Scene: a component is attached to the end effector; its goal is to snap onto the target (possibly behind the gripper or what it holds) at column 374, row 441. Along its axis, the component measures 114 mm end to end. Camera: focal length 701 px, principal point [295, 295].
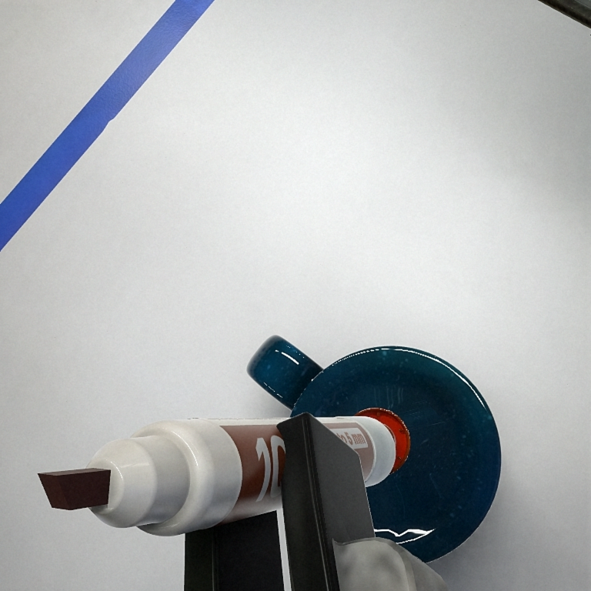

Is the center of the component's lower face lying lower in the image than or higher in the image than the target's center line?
Lower

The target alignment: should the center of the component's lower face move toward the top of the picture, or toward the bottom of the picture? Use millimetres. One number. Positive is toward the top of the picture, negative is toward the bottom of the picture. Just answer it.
+2.5

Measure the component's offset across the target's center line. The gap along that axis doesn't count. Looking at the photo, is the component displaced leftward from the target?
Yes

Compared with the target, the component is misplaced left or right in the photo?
Left

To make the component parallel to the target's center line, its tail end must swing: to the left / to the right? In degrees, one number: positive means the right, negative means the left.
+16

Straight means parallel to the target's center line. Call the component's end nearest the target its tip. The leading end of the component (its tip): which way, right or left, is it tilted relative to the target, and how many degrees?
Right, 16°

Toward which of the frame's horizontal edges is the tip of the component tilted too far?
Toward the top edge
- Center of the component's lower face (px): [363, 451]
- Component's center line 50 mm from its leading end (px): [280, 462]
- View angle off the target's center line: 3 degrees
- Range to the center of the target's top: 19.5 cm

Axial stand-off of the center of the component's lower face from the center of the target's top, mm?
Hard to tell from nearly end-on: roughly 1 to 21 mm. A side view would help.
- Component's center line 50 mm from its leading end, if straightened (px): [346, 448]
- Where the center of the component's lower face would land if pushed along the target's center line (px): [364, 451]
